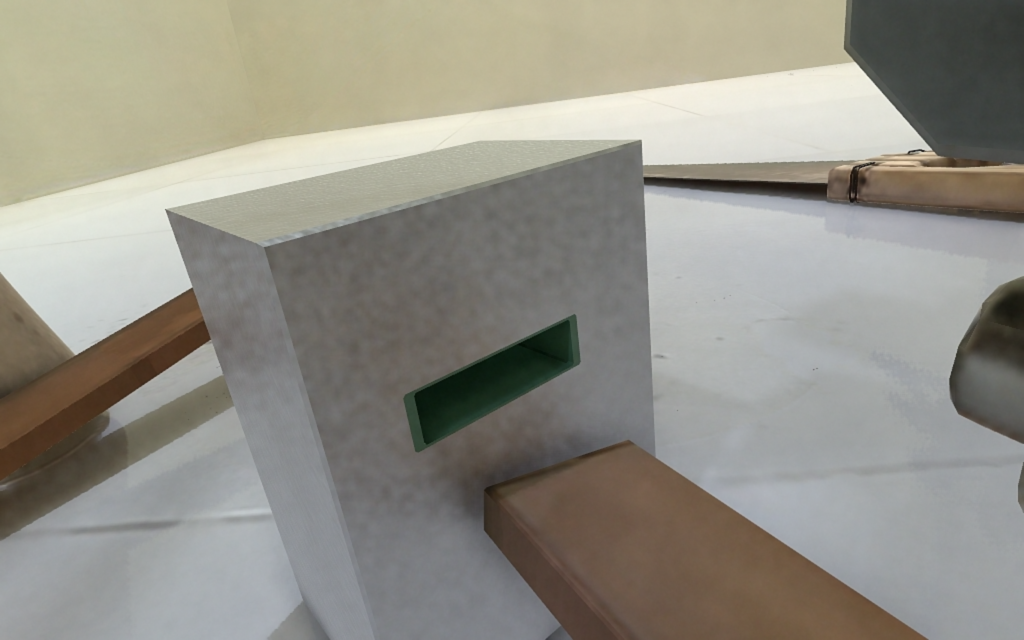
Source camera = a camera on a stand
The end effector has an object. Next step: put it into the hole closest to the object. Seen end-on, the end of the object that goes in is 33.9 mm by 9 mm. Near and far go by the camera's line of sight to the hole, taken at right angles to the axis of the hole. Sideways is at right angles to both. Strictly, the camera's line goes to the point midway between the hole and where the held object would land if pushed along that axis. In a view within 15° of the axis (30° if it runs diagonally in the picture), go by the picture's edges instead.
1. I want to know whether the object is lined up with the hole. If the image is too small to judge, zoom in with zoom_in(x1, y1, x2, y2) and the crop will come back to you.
zoom_in(410, 70, 980, 640)
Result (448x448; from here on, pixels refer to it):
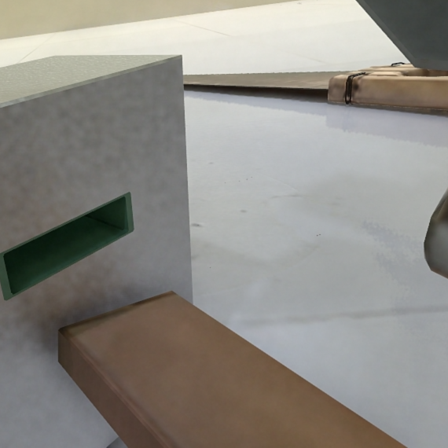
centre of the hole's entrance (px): [72, 241]
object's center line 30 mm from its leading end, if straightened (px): [223, 385]
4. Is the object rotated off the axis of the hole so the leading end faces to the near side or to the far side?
far side
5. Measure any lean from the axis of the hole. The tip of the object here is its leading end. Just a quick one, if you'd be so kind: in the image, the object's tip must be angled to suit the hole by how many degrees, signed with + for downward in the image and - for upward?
+7.3°
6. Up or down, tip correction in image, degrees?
Down 7.3°
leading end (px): [116, 322]
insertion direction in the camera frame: [-0.64, -0.22, 0.74]
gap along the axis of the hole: 4.3 mm
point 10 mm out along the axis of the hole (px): [103, 255]
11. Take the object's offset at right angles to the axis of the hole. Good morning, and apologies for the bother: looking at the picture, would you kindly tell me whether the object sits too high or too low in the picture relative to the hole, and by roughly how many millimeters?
Too low, by 11.6 mm
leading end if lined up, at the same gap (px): [85, 247]
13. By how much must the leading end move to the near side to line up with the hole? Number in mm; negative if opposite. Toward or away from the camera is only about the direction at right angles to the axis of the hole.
21.6
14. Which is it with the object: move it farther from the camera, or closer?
Move it closer to the camera, 21.6 mm.
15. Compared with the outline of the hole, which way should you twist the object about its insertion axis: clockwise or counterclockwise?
Twist it counterclockwise.
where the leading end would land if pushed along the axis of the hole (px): [104, 315]
